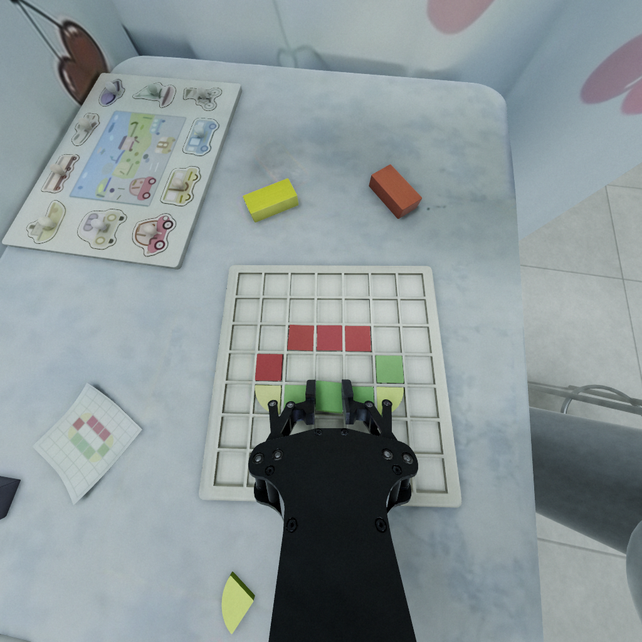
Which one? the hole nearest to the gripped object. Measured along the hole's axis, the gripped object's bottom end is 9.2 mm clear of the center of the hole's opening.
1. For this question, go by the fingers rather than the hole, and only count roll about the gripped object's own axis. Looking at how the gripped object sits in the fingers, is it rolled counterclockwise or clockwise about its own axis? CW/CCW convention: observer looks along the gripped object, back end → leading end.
Clockwise

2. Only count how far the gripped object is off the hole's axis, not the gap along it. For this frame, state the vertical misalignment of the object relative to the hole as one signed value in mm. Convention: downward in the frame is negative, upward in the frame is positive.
+5 mm

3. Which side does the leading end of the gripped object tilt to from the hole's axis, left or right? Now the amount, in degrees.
Hard to tell from this view: probably between 13 degrees left and 34 degrees right. A closer look or another angle would help.

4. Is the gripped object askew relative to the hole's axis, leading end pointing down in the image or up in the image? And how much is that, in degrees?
Hard to tell from this view: somewhere between 4 degrees down and 51 degrees down. A closer look or another angle would help.

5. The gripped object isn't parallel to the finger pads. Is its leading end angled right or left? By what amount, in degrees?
Unclear from this view: probably between 37 degrees left and 19 degrees right. A closer look or another angle would help.

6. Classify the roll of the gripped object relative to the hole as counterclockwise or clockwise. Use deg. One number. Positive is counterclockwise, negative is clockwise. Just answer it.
-5

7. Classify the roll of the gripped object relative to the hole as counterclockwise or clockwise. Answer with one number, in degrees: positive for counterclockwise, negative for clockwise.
-5
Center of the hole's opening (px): [329, 400]
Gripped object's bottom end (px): [328, 397]
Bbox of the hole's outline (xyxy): [314, 385, 343, 416]
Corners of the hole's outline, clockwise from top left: [315, 385], [343, 385], [343, 416], [314, 415]
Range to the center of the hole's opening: 19.6 cm
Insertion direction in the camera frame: [0.02, 0.22, 0.97]
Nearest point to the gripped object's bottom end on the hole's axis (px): [329, 402]
